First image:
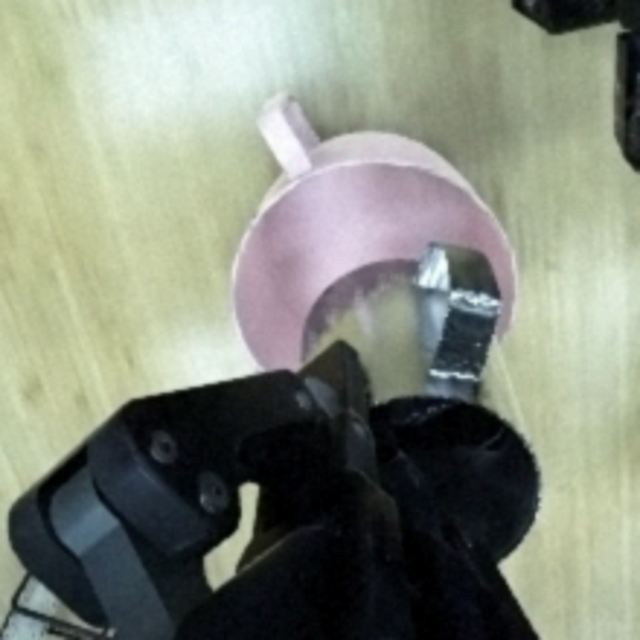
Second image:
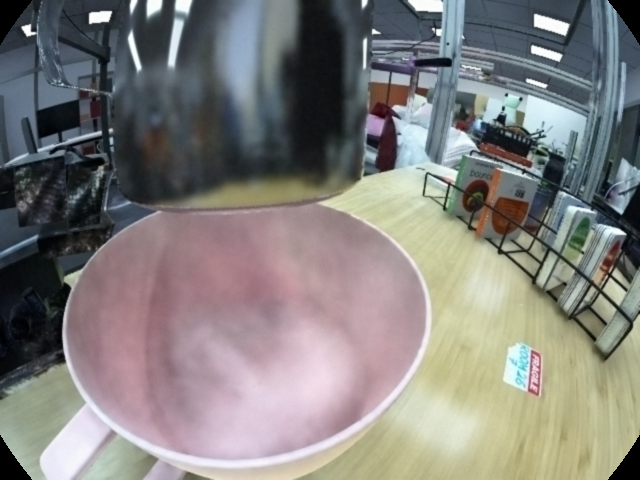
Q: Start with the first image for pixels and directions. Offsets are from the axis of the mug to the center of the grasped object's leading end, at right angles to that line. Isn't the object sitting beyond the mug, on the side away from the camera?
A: Yes

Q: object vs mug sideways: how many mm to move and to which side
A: 7 mm, left
